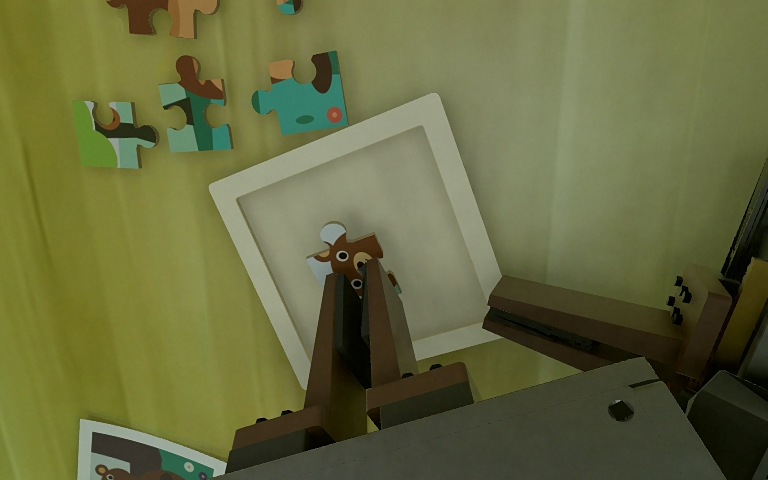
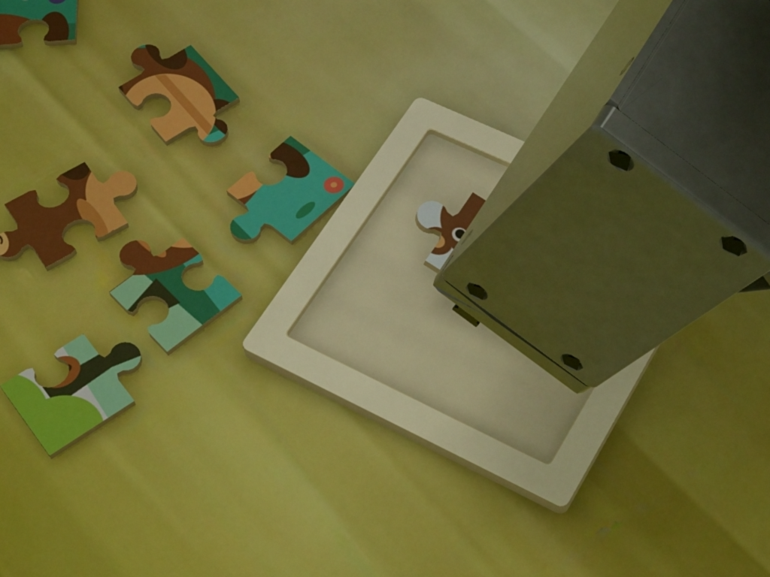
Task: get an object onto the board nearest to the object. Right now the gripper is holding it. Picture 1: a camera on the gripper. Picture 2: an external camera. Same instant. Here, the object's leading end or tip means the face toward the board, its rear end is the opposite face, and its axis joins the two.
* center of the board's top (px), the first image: [363, 256]
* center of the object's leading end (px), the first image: [355, 273]
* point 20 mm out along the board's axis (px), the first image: [353, 271]
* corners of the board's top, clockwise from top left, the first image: [237, 197], [423, 123], [492, 317], [314, 366]
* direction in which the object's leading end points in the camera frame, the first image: [0.00, -0.46, 0.89]
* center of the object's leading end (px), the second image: [489, 256]
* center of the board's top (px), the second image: [485, 289]
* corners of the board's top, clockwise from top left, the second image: [429, 131], [680, 241], [549, 469], [285, 339]
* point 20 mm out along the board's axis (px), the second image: [486, 253]
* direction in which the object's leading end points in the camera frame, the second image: [-0.21, 0.46, 0.86]
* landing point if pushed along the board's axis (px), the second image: [488, 290]
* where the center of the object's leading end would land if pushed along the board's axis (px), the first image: [364, 258]
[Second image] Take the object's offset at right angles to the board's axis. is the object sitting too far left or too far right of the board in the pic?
too far right
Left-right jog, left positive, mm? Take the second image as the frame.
0.9 mm
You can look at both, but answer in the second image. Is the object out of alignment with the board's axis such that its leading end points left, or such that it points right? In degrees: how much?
15° left
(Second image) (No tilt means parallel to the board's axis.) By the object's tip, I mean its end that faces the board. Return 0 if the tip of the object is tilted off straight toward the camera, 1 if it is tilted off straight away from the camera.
1
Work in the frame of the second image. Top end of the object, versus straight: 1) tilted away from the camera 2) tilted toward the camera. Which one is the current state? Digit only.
2
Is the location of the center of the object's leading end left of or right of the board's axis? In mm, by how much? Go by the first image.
0.4 mm right
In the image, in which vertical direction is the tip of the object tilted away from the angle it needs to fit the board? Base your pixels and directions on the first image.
Up
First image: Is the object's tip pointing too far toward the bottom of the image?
No
